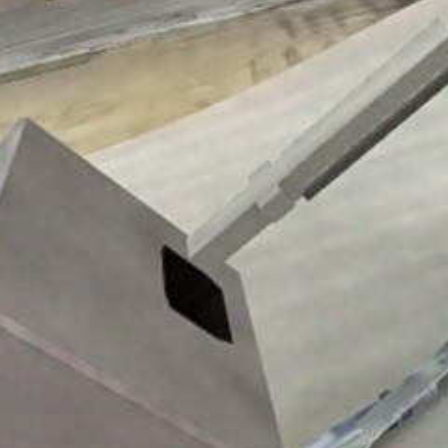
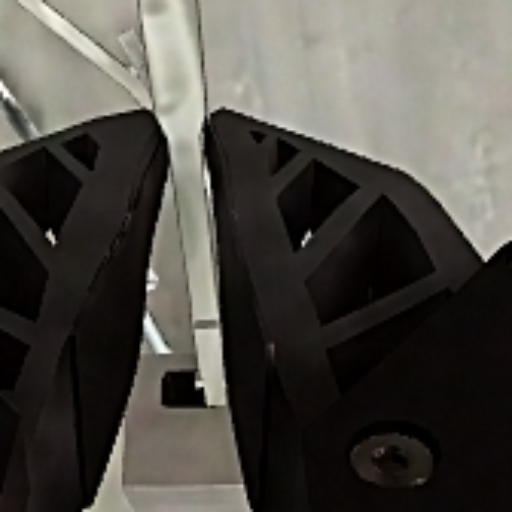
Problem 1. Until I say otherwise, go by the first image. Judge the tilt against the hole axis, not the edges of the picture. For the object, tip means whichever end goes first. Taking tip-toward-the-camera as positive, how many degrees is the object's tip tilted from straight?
2.5 degrees

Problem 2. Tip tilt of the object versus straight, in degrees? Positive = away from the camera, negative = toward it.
-2.5°

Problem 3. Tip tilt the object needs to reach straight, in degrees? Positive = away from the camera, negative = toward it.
+2.5°

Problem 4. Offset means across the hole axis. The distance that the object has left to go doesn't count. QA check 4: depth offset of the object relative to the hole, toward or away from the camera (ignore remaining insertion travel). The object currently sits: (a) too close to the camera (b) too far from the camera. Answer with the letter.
a

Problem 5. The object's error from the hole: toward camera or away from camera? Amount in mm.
Toward camera, 7.1 mm.

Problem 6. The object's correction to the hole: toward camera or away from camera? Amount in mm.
Away from camera, 7.1 mm.

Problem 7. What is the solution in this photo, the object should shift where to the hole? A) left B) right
B

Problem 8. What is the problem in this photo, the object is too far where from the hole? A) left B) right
A

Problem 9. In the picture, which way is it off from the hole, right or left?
left

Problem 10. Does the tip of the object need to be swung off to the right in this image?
Yes.
